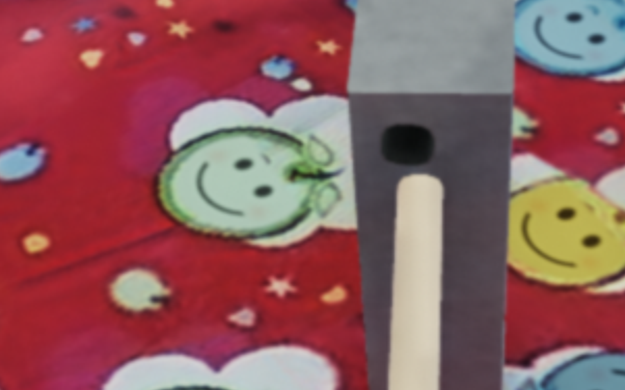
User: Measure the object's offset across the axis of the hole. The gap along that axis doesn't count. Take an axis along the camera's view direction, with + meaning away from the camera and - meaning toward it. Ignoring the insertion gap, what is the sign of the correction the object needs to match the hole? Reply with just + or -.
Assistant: +
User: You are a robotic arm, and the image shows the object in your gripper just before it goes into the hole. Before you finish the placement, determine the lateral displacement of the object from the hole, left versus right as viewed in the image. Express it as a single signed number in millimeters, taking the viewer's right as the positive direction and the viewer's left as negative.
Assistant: +1.7 mm
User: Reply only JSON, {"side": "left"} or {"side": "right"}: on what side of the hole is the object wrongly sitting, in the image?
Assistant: {"side": "right"}
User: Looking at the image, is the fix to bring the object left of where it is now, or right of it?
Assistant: The fix is to bring it left.
